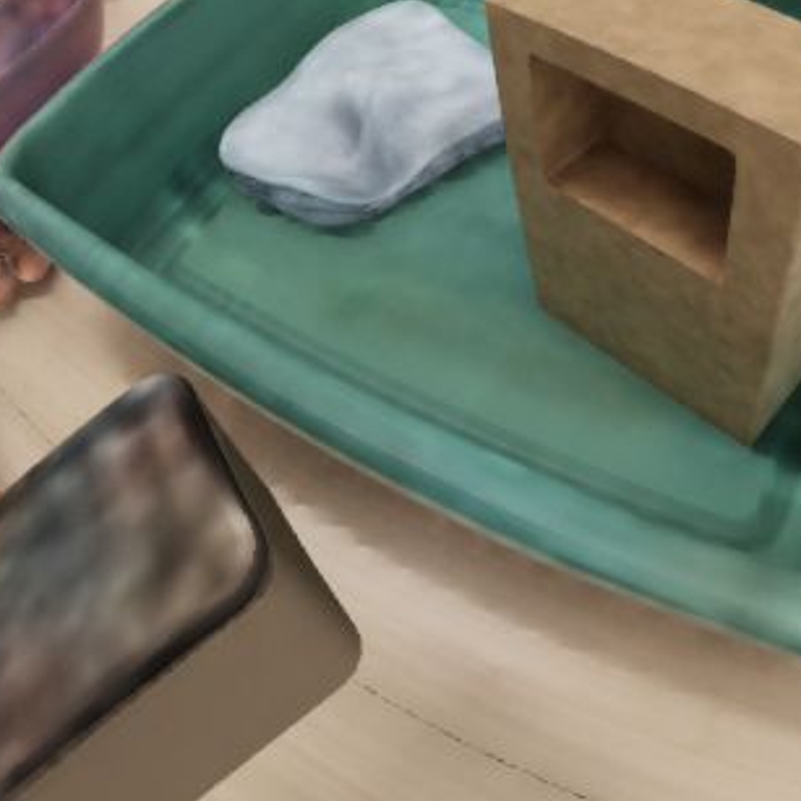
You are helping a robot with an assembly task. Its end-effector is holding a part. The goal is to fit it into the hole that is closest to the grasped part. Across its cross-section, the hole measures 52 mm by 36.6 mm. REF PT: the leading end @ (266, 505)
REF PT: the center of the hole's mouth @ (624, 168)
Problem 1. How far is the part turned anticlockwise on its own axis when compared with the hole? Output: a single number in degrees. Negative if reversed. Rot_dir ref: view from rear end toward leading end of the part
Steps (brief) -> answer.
Across its leading end, its midline runs from (224, 427) to (324, 601)
Matched to the hole, that would run from (216, 415) to (334, 610)
So it's rolled about 9° anticlockwise
Final answer: 9
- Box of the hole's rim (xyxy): [526, 51, 738, 286]
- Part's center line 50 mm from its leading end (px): (58, 672)
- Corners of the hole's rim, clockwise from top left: (526, 51), (738, 154), (722, 286), (543, 180)
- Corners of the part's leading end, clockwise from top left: (180, 362), (265, 481), (371, 644), (267, 543)
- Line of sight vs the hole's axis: 57°
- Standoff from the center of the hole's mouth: 92.2 mm
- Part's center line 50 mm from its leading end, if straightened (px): (90, 710)
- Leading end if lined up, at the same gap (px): (263, 503)
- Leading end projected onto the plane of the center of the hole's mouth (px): (624, 171)
